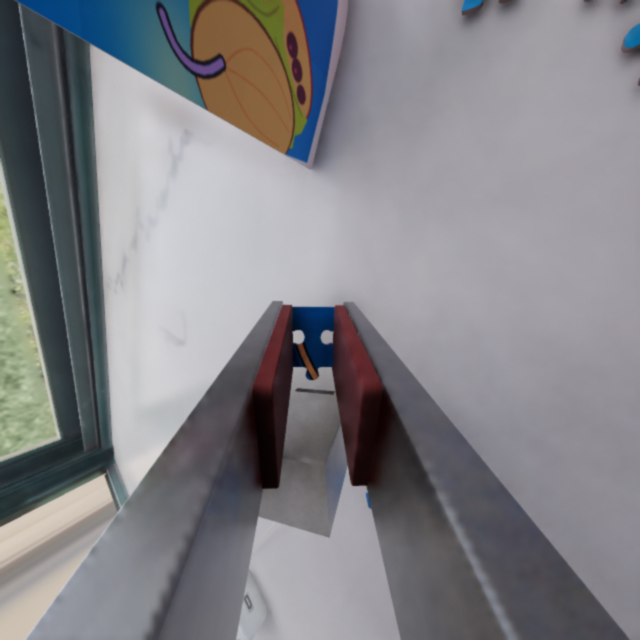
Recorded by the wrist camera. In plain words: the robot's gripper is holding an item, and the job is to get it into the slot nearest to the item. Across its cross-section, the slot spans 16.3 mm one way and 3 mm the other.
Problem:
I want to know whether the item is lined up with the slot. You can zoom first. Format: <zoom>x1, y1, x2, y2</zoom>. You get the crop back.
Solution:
<zoom>200, 250, 410, 460</zoom>
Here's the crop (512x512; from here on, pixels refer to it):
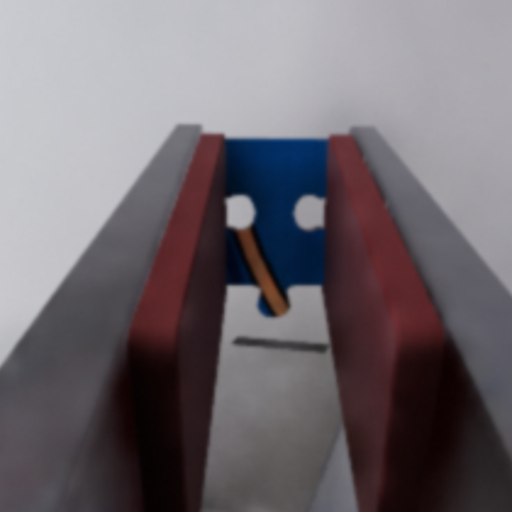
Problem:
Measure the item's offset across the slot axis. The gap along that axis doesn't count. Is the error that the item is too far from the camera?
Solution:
No
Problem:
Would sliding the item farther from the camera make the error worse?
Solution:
No
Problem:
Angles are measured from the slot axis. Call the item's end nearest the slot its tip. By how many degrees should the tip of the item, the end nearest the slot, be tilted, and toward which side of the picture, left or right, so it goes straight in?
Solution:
4° to the right
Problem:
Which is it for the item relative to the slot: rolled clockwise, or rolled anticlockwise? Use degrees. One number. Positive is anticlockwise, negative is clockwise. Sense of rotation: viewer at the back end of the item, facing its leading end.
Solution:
21
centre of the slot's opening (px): [279, 344]
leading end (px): [273, 315]
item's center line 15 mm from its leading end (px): [274, 210]
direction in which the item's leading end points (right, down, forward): [-0.01, 0.99, 0.12]
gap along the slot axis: 10 mm
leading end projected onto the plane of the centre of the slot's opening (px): [278, 380]
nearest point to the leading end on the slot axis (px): [275, 287]
